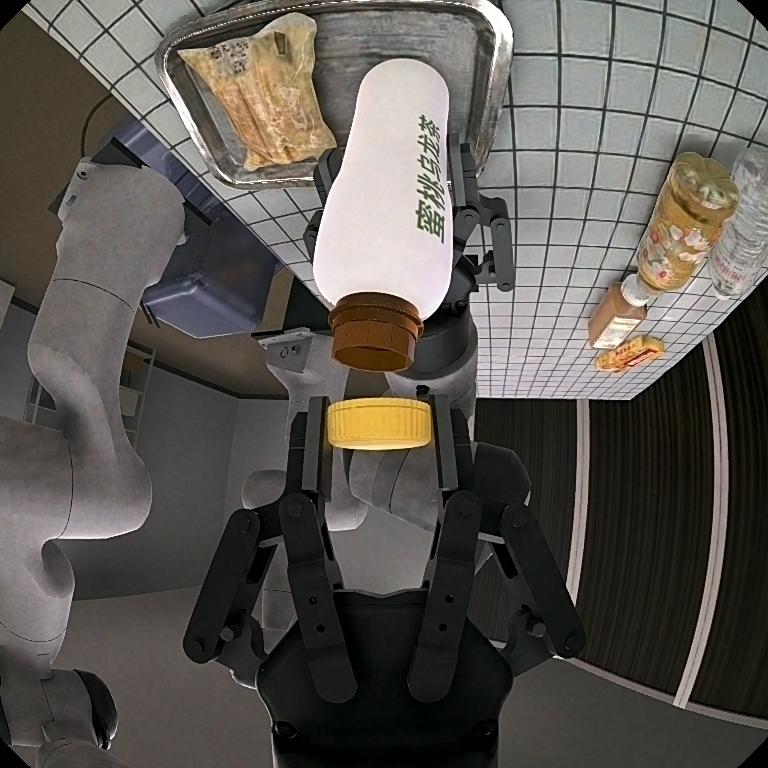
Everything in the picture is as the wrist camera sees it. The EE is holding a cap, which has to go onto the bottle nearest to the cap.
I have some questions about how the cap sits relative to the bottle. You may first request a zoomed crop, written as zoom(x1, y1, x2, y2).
zoom(300, 320, 470, 490)
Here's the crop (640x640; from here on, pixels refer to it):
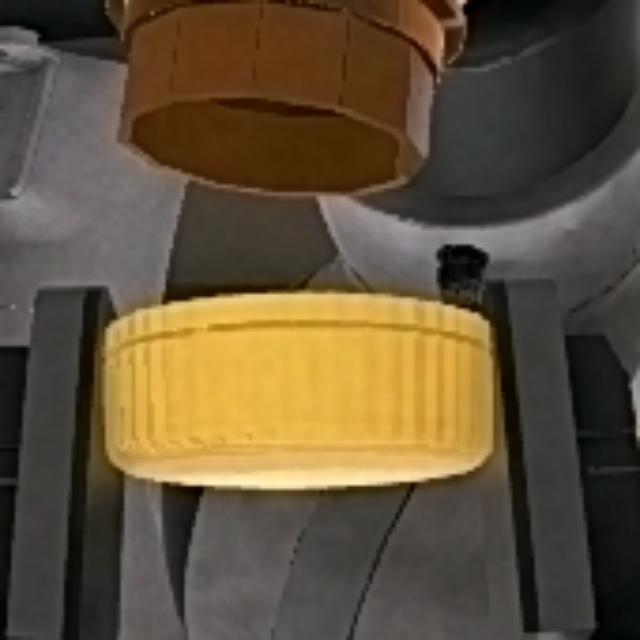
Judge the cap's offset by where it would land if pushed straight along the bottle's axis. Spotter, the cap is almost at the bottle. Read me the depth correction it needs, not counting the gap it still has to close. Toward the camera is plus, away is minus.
-4.0 mm
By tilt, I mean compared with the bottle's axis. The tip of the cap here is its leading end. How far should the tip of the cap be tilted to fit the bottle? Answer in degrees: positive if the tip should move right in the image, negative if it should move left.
+6°
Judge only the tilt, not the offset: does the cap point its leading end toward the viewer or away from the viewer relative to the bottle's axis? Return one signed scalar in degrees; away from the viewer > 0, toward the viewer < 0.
+1
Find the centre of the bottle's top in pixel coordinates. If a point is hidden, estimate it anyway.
(269, 150)
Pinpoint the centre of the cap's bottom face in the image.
(298, 336)
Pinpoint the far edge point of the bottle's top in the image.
(267, 195)
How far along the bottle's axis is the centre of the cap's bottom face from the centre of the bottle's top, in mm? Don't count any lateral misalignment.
20.8 mm
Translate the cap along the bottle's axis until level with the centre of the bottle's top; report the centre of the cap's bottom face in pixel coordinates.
(317, 143)
